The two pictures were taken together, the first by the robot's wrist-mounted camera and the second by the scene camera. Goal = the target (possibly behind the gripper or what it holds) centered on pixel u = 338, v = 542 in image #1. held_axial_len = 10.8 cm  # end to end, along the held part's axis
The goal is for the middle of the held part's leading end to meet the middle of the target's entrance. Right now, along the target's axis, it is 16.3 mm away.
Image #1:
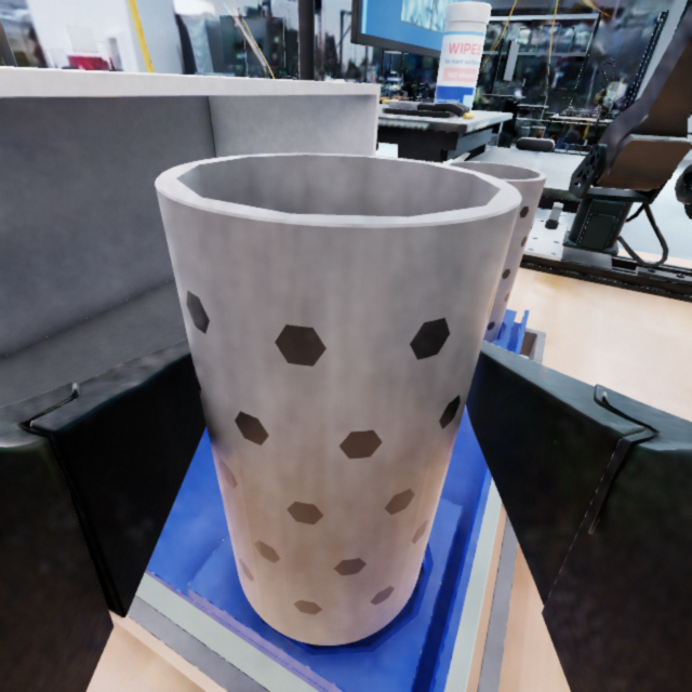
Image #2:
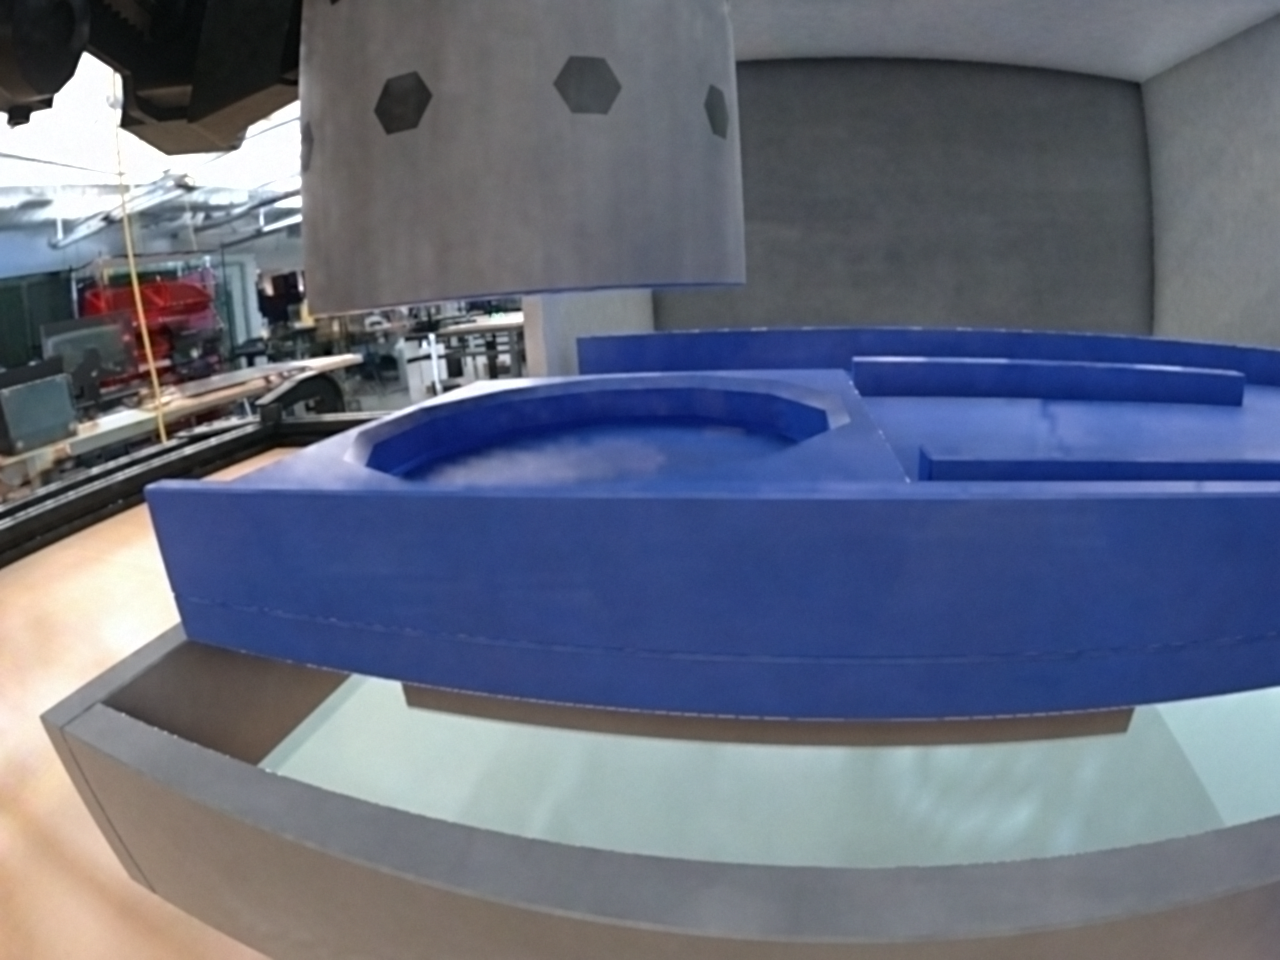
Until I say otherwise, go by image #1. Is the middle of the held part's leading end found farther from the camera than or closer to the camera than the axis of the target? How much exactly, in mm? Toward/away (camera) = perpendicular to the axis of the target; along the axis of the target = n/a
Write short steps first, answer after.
Image #1: leading end at (329, 538), target at (338, 542)
Image #2: leading end at (526, 295), target at (595, 410)
Let g be the gap along the axis, d the offset away from image #1's camera, and s the offset to the right in image #1
s ≈ -2.8 mm
In image #1 it looks 1.1 mm out along the axis: 0.48 g + 0.88 d + 0.02 s = 1.1
In image #2 it looks 16.3 mm out along the axis: 0.98 g + 0.03 d - 0.18 s = 16.3
Solving: g = 16.4 mm, d = -7.6 mm
Answer: 7.6 mm closer
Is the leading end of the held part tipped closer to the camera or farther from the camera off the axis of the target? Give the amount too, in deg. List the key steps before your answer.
If it were straight, the held part would be seen about 29° from end-on
It's seen about 31° from end-on
Its top leans 31 - 29 = 2° farther from the camera, so its leading end points closer to the camera
Answer: 2° closer
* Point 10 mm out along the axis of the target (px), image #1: (338, 526)
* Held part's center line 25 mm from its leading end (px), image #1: (331, 488)
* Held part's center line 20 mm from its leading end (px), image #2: (519, 150)
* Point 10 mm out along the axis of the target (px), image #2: (589, 337)
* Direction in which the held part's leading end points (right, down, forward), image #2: [0.04, 0.96, 0.28]
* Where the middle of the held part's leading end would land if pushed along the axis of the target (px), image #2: (537, 413)
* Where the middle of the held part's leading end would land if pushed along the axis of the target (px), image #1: (329, 564)
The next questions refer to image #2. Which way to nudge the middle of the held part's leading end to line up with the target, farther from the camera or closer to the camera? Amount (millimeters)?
2.0 mm closer
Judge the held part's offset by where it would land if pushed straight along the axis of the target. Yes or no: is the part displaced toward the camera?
No
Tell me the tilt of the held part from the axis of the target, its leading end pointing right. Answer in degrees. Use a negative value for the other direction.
-1
